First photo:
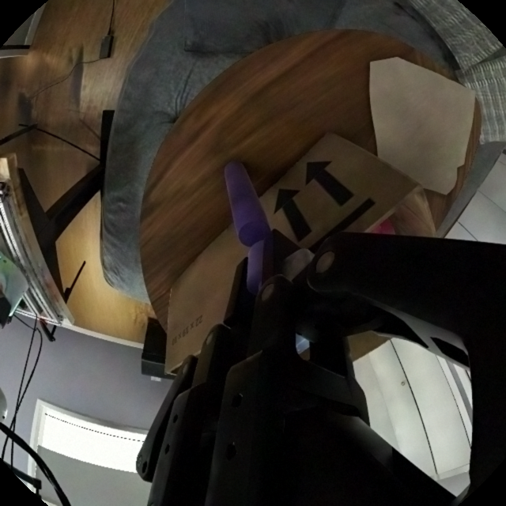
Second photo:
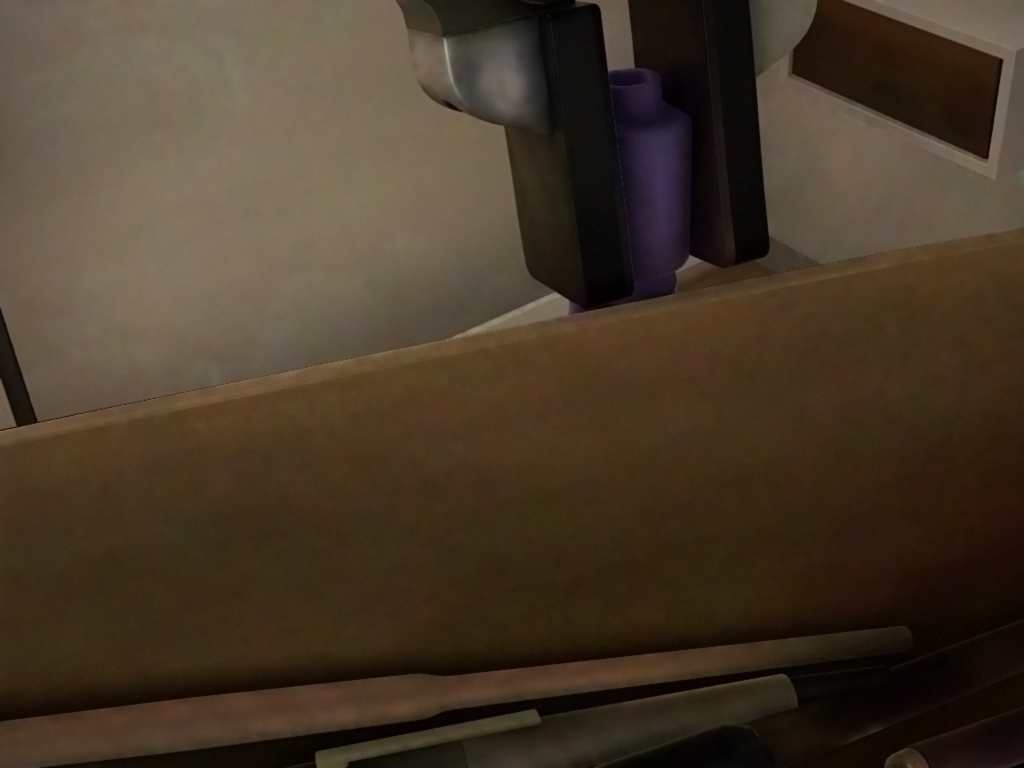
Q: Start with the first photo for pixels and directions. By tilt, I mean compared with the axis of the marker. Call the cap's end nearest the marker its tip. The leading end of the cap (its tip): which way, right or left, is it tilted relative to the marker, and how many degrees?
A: Right, 5.7°
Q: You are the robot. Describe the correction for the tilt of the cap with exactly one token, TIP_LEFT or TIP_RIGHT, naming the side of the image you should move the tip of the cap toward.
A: TIP_LEFT
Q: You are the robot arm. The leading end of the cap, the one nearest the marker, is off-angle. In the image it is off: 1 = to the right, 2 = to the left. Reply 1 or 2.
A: 1
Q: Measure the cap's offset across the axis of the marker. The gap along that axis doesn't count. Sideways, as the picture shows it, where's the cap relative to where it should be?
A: Too far right
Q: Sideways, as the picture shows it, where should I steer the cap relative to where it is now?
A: Further left
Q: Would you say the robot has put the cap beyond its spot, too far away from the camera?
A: Yes
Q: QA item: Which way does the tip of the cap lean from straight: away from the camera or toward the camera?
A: The tip leans 6.1° away from the camera.
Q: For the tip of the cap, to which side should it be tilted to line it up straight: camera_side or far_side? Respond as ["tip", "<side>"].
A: ["tip", "camera_side"]
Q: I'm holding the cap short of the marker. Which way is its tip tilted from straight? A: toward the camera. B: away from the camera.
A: B
